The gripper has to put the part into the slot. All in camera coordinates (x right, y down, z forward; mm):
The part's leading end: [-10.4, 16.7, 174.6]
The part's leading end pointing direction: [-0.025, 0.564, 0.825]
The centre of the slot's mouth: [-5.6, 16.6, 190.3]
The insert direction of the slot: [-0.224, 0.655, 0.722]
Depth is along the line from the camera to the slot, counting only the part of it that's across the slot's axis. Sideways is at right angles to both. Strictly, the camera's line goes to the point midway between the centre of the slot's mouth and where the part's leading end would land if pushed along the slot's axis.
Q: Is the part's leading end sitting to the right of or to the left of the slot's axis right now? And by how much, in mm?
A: 4.8 mm left
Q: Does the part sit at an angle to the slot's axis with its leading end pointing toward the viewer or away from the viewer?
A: Away
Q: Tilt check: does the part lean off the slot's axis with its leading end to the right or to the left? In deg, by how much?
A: 9° right
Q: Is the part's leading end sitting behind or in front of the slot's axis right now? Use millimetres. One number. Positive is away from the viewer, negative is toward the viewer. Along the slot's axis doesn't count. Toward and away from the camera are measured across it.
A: -11.9
